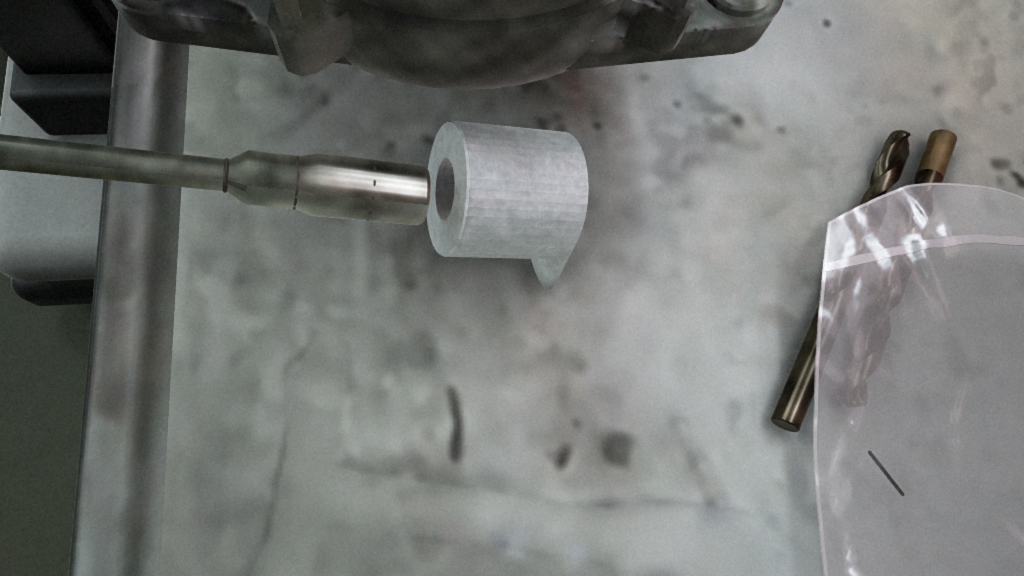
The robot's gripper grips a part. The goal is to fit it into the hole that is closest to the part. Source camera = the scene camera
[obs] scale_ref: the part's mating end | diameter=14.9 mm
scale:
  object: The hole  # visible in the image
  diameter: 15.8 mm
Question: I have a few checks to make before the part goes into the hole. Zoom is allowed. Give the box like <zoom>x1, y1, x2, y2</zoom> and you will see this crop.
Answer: <zoom>200, 70, 500, 370</zoom>
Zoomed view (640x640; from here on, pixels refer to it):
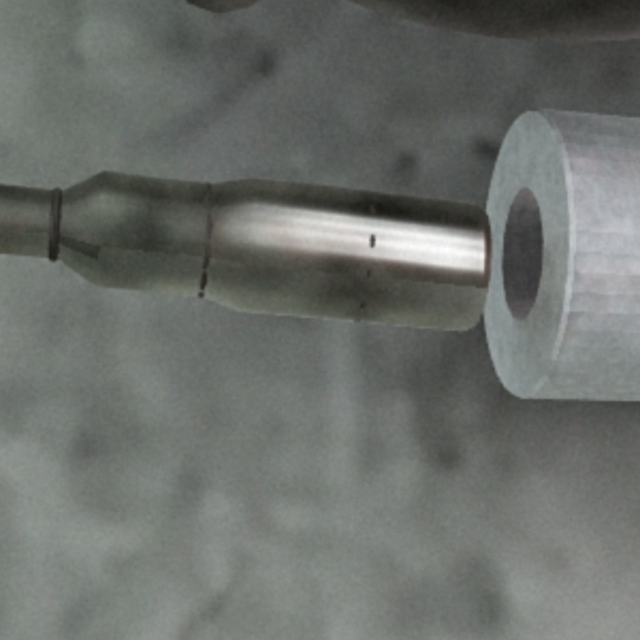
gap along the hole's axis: 7 mm
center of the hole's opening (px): (521, 254)
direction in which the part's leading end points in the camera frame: [0.93, 0.06, 0.35]
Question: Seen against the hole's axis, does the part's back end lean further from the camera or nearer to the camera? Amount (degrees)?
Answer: further, 3°
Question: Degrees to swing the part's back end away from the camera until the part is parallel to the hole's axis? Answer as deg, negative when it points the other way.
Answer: -3
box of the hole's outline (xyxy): [502, 187, 543, 320]
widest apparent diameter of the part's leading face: 129 px
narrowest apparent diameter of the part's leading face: 30 px
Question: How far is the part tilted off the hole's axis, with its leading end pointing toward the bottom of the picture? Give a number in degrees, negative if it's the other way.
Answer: 3
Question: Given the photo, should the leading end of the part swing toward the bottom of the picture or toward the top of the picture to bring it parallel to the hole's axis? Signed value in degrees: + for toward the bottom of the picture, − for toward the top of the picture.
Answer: -3
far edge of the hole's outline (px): (502, 253)
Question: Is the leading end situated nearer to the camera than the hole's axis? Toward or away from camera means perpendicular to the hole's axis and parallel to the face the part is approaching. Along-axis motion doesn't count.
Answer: yes
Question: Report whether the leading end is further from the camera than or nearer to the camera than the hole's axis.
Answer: nearer
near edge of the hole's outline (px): (543, 255)
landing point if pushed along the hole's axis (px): (532, 271)
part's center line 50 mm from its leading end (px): (8, 219)
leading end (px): (476, 268)
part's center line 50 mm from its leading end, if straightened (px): (7, 241)
